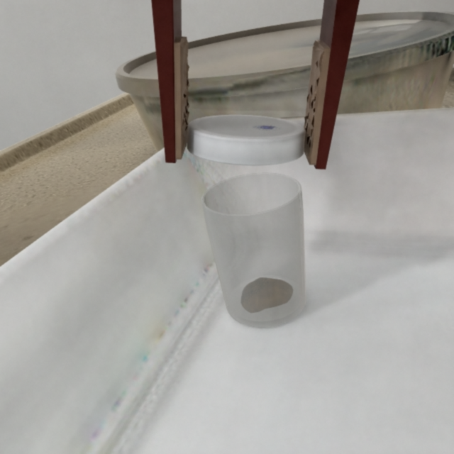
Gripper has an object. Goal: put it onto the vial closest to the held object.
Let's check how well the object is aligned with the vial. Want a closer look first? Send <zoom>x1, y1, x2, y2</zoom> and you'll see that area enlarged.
<zoom>170, 80, 370, 280</zoom>
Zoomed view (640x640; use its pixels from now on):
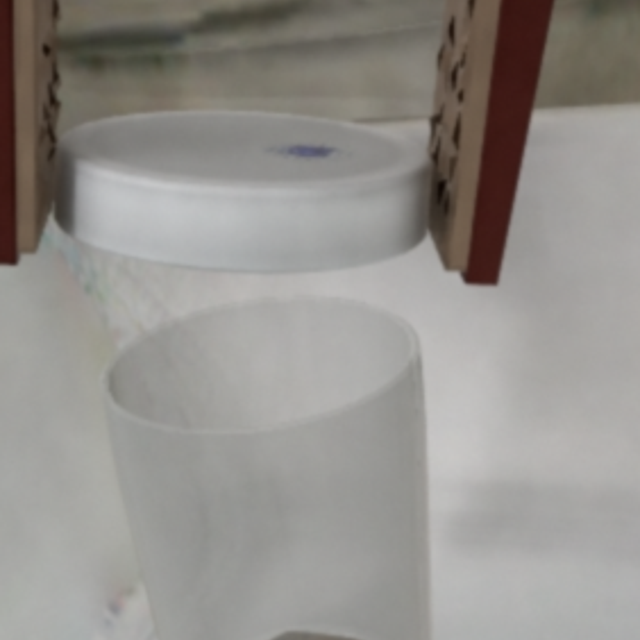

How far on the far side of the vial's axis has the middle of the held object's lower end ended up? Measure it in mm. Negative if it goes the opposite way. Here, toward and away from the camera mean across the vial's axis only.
0.1

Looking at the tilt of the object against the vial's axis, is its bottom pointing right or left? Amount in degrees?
left, 11°

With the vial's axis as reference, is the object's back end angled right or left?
right

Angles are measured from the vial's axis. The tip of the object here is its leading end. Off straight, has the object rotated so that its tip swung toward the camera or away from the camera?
Toward the camera
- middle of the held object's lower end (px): (239, 221)
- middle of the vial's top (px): (257, 357)
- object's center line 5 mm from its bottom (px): (242, 178)
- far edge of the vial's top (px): (249, 298)
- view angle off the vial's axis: 66°
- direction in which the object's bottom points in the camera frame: [-0.03, 0.91, 0.41]
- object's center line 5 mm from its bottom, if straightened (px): (234, 180)
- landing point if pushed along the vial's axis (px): (258, 356)
